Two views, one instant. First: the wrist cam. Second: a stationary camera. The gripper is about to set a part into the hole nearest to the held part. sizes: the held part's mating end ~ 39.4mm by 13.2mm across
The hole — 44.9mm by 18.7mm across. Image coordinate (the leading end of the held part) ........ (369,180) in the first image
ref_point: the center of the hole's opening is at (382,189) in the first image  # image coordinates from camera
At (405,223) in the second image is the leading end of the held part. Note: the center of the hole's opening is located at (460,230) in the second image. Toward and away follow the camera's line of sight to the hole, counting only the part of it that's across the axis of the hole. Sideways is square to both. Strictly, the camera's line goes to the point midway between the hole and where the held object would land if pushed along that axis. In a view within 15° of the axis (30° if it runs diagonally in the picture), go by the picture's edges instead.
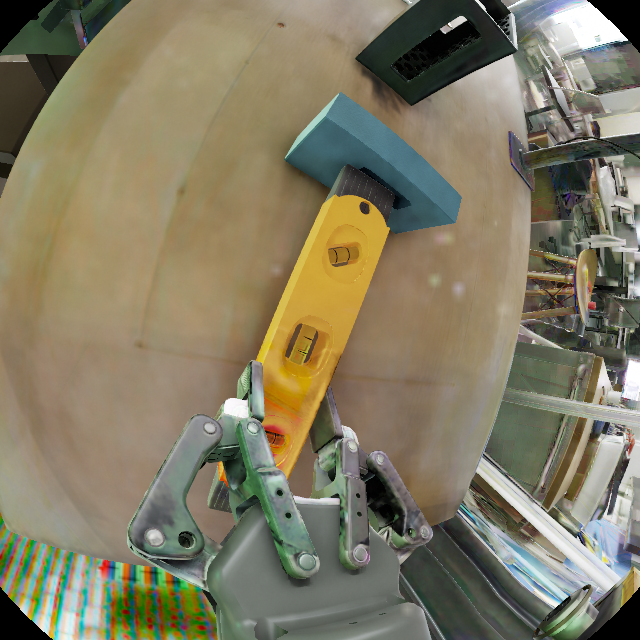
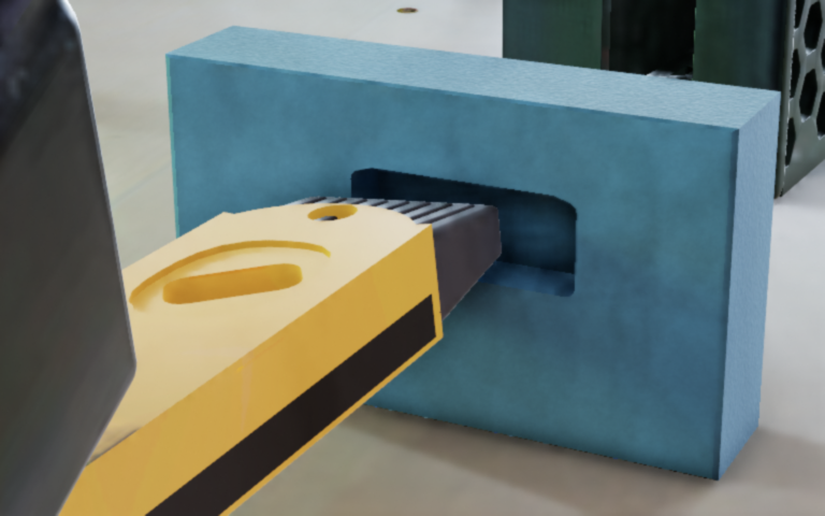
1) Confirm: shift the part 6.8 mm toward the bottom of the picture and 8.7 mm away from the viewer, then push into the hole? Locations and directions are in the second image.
No. That move goes the wrong way. Twist the part 6° clockwise, as seen from its back end. Shift the part 6.8 mm toward the bottom of the picture and 8.7 mm toward the viewer. Then push it straight in.
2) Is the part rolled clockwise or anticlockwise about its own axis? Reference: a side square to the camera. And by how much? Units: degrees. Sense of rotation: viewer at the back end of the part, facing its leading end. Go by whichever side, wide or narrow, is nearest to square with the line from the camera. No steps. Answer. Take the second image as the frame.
33° clockwise
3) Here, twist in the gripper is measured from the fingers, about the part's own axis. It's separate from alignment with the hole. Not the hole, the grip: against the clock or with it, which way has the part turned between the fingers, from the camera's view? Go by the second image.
against
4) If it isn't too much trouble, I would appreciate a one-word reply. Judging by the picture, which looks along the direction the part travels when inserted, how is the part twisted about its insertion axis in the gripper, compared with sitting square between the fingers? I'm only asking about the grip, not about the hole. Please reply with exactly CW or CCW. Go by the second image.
CCW
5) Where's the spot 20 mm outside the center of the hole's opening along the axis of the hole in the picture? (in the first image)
(373,212)
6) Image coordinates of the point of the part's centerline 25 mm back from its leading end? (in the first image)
(357,210)
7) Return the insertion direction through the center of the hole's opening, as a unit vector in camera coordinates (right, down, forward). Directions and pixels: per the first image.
[0.37, -0.92, 0.07]
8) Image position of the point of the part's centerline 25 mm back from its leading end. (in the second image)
(339,268)
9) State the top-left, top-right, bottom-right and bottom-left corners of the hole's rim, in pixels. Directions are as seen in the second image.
(350,164), (576,199), (574,298), (352,259)
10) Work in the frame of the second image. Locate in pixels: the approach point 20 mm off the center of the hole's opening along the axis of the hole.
(410,267)
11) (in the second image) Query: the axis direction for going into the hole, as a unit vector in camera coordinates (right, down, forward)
[0.45, -0.33, 0.83]
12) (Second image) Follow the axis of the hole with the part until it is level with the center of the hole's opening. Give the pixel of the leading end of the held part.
(405,223)
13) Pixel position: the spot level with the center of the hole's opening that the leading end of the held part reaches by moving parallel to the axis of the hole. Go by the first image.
(369,180)
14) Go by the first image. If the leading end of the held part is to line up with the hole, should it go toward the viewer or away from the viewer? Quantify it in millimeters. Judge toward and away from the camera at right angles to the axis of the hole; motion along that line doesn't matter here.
4.7 mm away
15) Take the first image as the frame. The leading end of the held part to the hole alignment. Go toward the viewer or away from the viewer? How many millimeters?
4.7 mm away
